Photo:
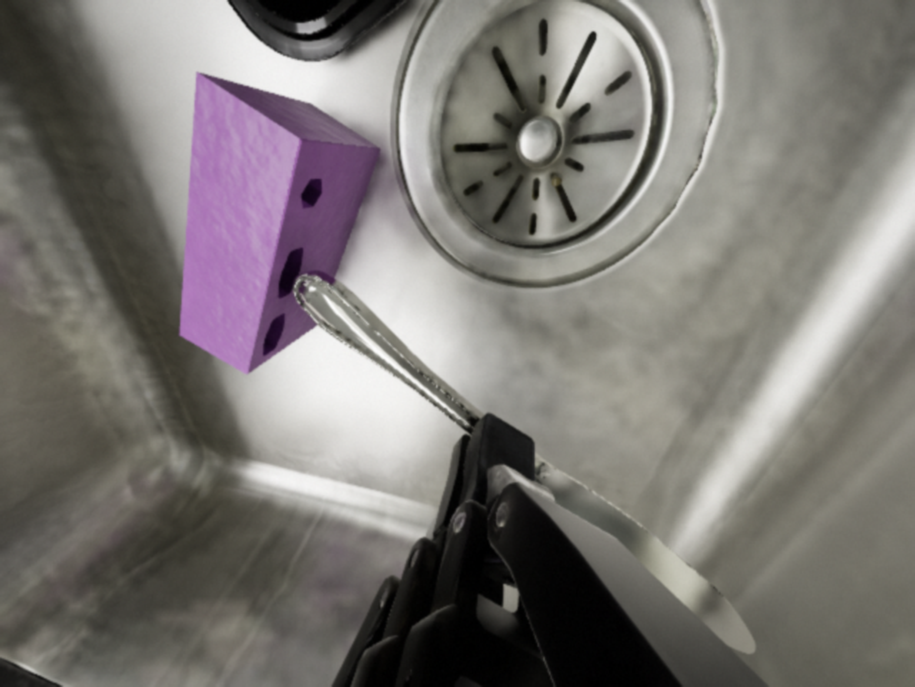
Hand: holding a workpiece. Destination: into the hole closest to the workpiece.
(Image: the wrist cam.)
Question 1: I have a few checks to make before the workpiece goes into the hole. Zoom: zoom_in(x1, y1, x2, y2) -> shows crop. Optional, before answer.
zoom_in(270, 220, 470, 420)
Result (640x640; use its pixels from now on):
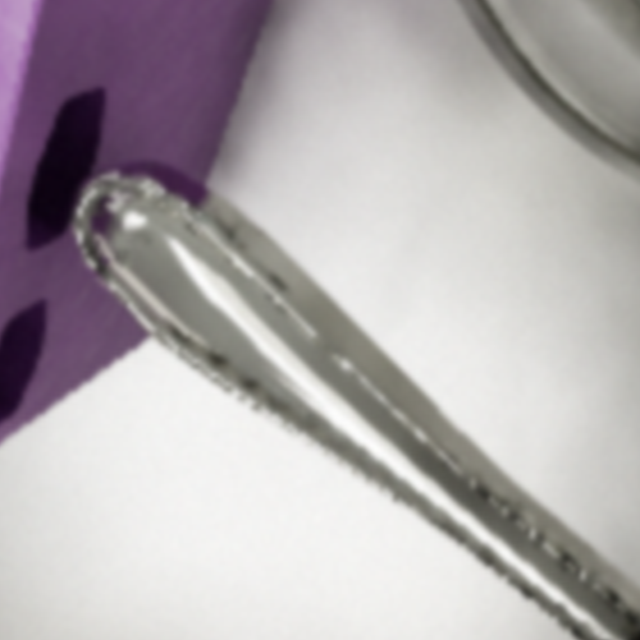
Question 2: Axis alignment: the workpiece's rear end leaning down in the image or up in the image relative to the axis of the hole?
Down
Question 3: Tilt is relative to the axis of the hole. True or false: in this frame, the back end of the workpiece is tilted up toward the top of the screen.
False
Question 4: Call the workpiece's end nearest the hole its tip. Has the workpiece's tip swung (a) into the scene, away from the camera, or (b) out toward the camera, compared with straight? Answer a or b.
a
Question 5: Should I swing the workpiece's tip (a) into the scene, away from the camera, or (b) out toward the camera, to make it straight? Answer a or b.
b
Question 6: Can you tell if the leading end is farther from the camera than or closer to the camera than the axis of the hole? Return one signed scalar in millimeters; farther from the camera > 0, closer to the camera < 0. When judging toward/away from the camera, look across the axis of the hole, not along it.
1
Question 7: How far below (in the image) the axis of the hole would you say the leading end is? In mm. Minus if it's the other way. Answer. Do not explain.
0
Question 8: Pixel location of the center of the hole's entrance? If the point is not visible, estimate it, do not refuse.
(65, 171)
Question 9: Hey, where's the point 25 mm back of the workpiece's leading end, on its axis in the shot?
(246, 316)
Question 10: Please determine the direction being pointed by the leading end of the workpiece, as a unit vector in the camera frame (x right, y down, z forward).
[-0.78, -0.63, 0.02]
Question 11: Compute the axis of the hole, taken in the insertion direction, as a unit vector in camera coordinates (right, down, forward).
[-0.85, -0.53, -0.06]
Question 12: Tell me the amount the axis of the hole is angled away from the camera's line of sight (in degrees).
65
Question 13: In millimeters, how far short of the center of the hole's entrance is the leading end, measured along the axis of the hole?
3 mm
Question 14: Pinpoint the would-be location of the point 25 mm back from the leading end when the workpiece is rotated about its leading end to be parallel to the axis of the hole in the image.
(265, 298)
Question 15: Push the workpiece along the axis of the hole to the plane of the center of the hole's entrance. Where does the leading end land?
(67, 175)
